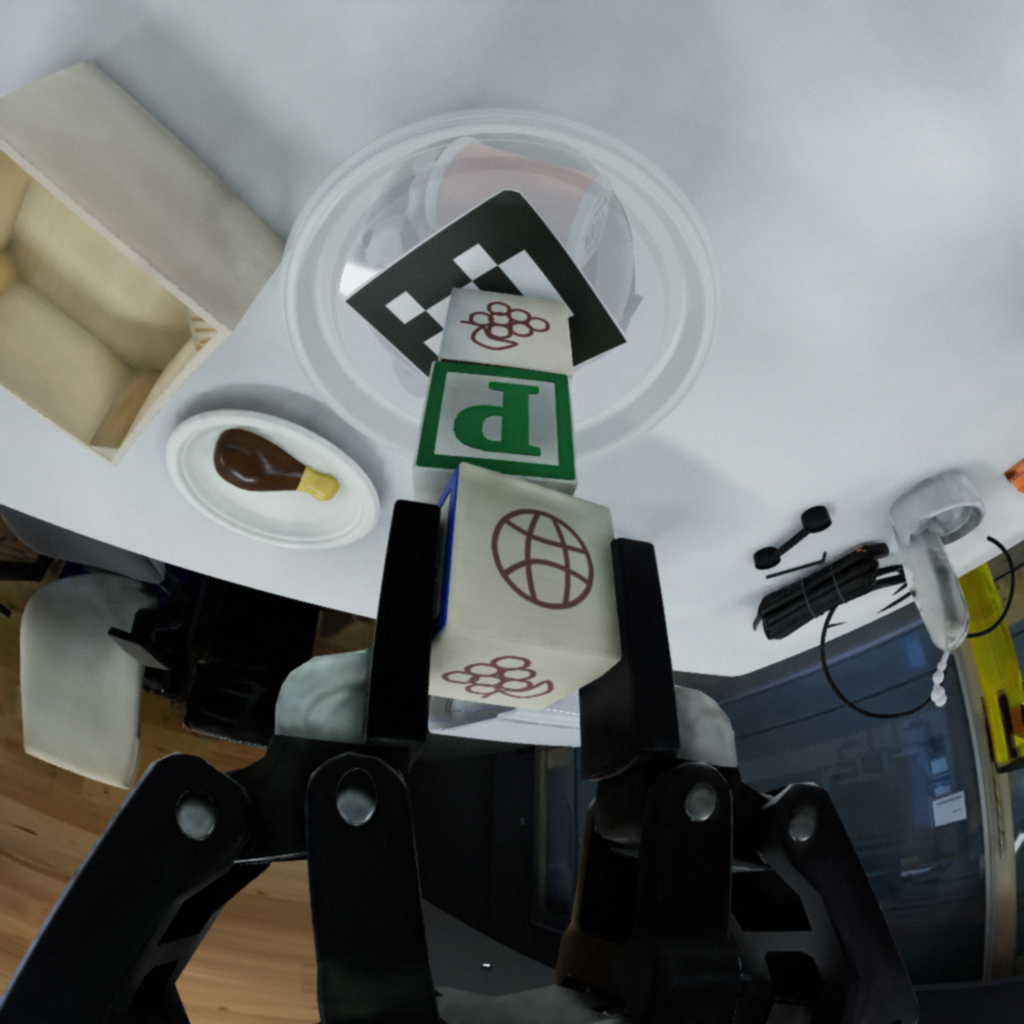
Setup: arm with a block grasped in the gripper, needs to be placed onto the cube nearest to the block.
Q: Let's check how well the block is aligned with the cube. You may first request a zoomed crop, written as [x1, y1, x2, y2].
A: [320, 340, 680, 700]
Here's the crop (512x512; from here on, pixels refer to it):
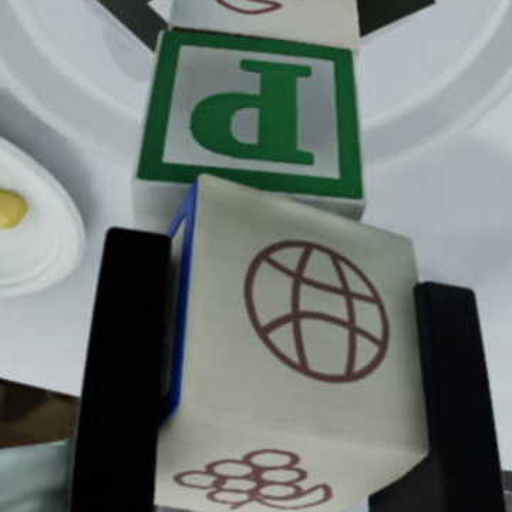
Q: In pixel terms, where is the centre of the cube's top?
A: (240, 256)
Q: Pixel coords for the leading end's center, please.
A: (263, 271)
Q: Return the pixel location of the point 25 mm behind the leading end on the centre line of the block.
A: (261, 445)
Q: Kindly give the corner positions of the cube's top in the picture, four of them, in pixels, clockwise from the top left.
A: (128, 180), (370, 202), (325, 314), (137, 298)
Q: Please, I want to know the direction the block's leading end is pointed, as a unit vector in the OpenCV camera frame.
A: [0.00, -0.78, 0.62]
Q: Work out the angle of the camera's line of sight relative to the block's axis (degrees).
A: 54°
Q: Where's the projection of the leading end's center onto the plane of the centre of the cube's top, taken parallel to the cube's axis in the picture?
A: (263, 250)
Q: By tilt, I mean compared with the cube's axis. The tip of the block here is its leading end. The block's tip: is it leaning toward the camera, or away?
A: away
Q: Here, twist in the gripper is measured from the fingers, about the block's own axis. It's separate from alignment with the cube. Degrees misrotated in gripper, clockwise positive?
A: +11°
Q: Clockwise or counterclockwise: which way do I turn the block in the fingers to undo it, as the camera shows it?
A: counterclockwise
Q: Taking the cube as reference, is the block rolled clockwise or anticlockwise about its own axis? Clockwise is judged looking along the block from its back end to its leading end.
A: Clockwise
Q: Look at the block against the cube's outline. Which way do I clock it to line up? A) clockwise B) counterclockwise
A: B
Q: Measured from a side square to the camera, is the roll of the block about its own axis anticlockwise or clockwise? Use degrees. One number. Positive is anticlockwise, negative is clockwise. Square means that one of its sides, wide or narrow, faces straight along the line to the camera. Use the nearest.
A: -24
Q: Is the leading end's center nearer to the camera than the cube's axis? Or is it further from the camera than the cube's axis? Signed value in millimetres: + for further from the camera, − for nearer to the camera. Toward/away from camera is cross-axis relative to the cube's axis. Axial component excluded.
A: -1.9
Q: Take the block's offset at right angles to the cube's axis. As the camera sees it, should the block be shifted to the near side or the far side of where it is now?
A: the far side
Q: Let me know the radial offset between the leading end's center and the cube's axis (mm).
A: 3.7 mm
